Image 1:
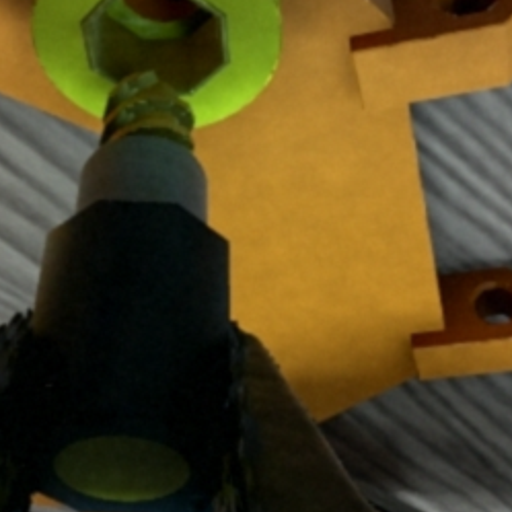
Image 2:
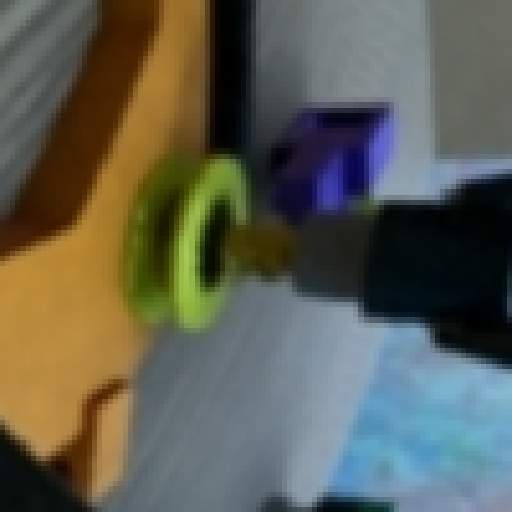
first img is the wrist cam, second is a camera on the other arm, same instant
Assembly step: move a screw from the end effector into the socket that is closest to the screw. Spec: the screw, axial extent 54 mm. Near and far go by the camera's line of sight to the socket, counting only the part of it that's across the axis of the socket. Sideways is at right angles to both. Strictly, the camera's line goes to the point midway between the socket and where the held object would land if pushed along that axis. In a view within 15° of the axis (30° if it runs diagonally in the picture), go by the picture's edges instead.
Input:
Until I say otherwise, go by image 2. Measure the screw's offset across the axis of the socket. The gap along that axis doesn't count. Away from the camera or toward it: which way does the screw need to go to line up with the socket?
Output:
away

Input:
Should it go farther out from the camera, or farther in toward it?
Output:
Farther out from the camera, 6.2 mm.

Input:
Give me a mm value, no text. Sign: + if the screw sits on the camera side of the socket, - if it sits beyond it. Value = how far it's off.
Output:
6.2
